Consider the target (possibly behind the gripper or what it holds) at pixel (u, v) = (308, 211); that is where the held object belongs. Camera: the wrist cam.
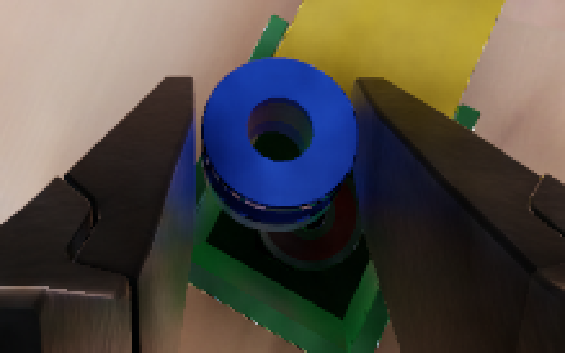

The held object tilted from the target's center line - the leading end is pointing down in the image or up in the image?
down
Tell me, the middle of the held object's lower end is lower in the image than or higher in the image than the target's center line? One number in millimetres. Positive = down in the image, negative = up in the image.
-7.4
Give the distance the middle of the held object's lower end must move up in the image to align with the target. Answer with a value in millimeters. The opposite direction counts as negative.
-7.4
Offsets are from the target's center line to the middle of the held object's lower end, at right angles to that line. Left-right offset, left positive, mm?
4.4 mm
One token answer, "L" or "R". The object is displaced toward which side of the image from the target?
L
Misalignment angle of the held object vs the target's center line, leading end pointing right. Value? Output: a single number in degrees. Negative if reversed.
-8
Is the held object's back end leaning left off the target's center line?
no
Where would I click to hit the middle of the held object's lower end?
[272, 160]
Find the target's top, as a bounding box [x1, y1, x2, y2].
[253, 155, 365, 270]
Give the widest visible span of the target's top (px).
118 px
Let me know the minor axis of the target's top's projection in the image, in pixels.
111 px
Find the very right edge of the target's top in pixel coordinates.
[365, 212]
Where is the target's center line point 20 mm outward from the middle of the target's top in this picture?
[306, 213]
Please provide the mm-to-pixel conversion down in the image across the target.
6.1
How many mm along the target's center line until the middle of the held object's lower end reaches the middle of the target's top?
Unclear when looking along the axis: probably 22 to 36 mm. A side view would help.
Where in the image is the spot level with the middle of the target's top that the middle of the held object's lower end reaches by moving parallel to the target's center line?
[281, 167]
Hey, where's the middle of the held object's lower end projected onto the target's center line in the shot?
[305, 214]
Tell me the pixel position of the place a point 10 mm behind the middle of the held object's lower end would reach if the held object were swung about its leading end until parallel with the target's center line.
[267, 156]
